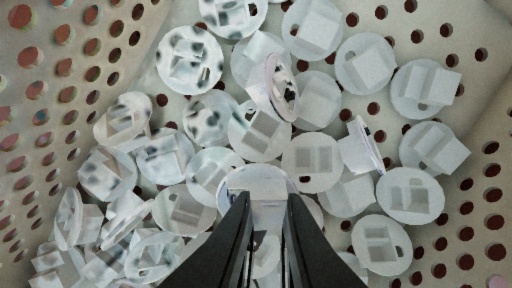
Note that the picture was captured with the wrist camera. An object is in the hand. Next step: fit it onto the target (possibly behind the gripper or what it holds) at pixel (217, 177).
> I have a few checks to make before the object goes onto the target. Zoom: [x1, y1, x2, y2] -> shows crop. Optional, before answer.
[130, 18, 400, 288]
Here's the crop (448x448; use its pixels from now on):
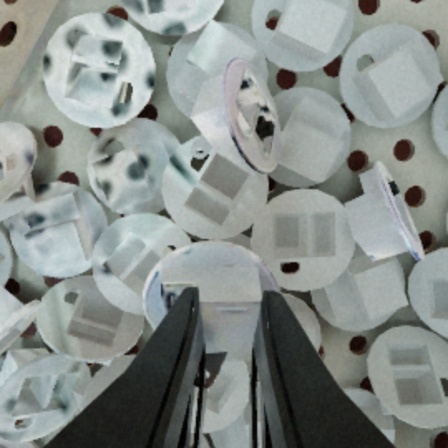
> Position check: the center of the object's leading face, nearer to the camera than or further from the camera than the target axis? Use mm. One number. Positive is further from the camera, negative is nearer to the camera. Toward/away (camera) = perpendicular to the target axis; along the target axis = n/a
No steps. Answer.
-4.1
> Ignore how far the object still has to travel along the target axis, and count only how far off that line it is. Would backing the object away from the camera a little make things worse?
No
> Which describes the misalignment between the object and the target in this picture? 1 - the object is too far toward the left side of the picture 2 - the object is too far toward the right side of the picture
2
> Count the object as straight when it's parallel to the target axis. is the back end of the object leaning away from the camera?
yes
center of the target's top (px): x=144, y=264
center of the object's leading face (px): x=210, y=296
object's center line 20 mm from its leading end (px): x=212, y=353
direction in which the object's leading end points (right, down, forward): [-0.01, -0.42, 0.91]
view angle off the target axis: 17°
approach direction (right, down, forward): [-0.02, -0.14, 0.99]
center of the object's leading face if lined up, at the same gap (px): x=129, y=298
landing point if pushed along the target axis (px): x=208, y=263
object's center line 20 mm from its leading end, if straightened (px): x=213, y=329
